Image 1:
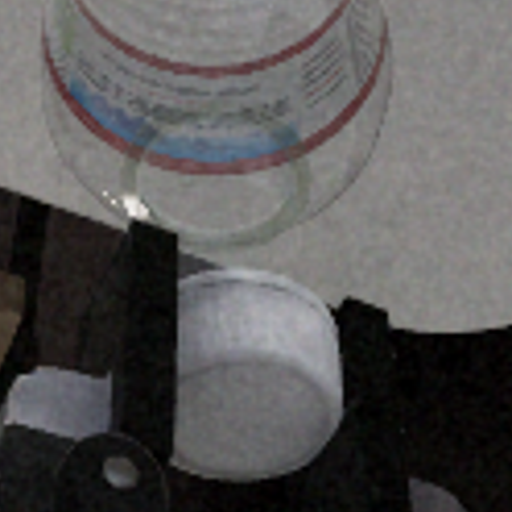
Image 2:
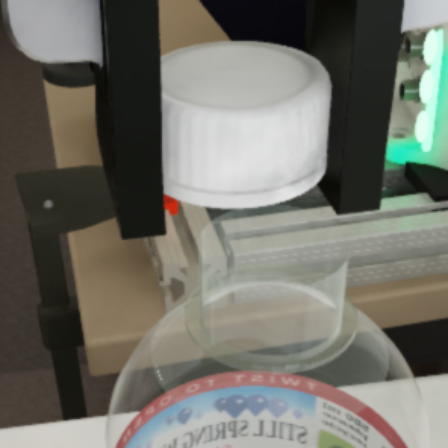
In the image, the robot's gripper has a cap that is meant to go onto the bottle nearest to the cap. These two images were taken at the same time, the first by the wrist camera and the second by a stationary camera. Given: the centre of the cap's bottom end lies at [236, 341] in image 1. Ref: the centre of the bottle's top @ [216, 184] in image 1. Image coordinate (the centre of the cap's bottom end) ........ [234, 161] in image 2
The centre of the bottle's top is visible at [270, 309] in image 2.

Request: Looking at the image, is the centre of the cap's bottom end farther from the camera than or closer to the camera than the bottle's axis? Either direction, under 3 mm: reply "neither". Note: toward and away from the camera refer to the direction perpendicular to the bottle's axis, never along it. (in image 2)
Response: Farther
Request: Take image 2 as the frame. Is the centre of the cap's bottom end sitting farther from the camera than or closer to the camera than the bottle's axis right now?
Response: Farther
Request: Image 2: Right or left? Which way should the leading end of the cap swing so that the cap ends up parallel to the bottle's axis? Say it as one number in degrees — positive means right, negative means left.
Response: 0
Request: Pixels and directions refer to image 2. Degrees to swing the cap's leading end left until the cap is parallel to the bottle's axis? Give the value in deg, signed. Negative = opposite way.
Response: 0
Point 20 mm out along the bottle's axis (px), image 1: [217, 274]
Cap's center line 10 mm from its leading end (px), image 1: [237, 395]
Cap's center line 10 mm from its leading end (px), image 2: [235, 102]
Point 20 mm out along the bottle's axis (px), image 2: [274, 209]
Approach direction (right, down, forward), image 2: [0.04, 0.79, 0.61]
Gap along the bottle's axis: 26 mm
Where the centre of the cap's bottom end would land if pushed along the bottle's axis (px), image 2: [232, 296]
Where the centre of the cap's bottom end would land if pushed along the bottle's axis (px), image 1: [233, 219]
